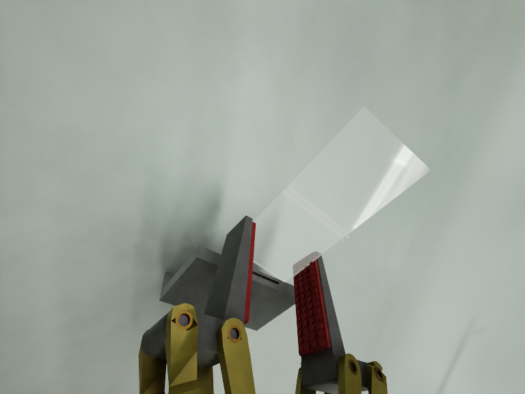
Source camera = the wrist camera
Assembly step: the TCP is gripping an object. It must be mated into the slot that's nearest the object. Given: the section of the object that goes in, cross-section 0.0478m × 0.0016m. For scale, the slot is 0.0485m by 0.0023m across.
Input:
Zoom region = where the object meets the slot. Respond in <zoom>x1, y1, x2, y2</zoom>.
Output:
<zoom>160, 0, 450, 290</zoom>
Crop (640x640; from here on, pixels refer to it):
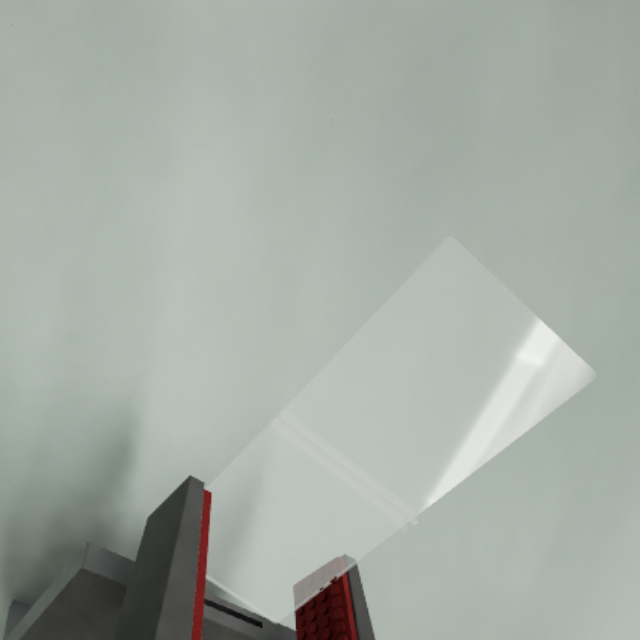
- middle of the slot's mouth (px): (202, 600)
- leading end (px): (217, 584)
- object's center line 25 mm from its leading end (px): (269, 537)
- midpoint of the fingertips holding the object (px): (255, 542)
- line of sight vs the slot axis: 49°
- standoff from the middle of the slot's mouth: 7.4 mm
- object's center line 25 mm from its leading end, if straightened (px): (269, 537)
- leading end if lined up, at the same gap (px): (216, 587)
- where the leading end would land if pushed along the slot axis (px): (203, 596)

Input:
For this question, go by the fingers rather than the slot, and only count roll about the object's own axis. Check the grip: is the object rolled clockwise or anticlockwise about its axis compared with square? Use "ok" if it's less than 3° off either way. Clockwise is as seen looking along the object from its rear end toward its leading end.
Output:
clockwise

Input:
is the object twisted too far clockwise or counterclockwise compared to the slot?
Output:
clockwise

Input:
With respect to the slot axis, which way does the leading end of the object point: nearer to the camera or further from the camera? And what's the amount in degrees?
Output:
0°

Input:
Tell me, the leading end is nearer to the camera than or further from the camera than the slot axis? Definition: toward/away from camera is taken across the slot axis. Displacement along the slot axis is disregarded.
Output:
further

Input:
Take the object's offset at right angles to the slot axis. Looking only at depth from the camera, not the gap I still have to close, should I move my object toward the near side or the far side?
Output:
Toward the near side.
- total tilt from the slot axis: 0°
